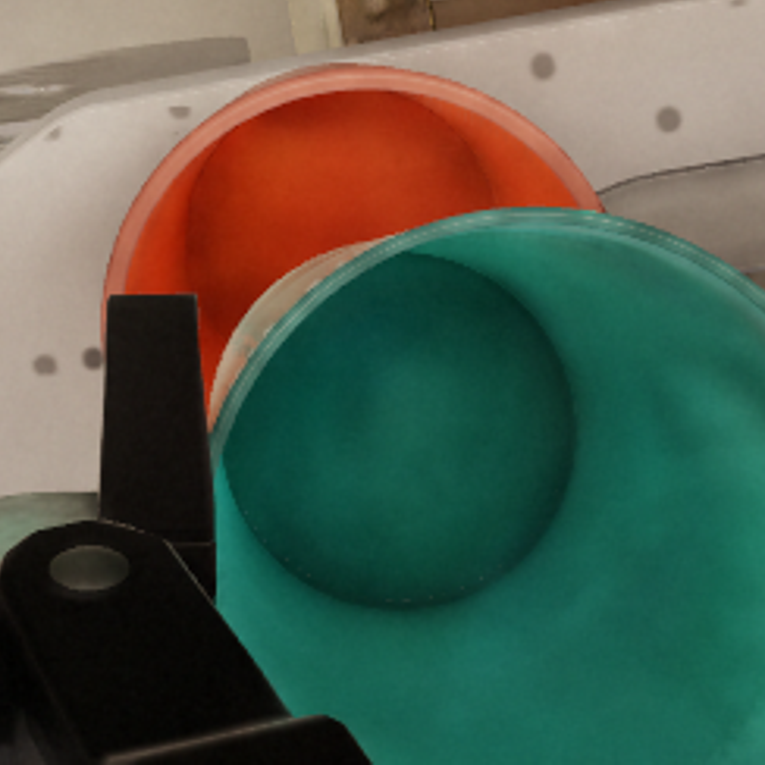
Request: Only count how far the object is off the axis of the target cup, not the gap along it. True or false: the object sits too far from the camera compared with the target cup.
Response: True
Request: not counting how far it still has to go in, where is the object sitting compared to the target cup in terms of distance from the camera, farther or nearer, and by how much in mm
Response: farther, 2.5 mm
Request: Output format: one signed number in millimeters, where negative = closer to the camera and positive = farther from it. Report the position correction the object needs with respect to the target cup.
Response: -2.5
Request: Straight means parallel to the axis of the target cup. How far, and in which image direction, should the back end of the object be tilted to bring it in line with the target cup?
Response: 7° to the left
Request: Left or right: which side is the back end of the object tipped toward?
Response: Right
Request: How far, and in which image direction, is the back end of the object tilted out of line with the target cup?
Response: 7° to the right
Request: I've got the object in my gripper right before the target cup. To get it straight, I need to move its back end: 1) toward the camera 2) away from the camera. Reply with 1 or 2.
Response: 2
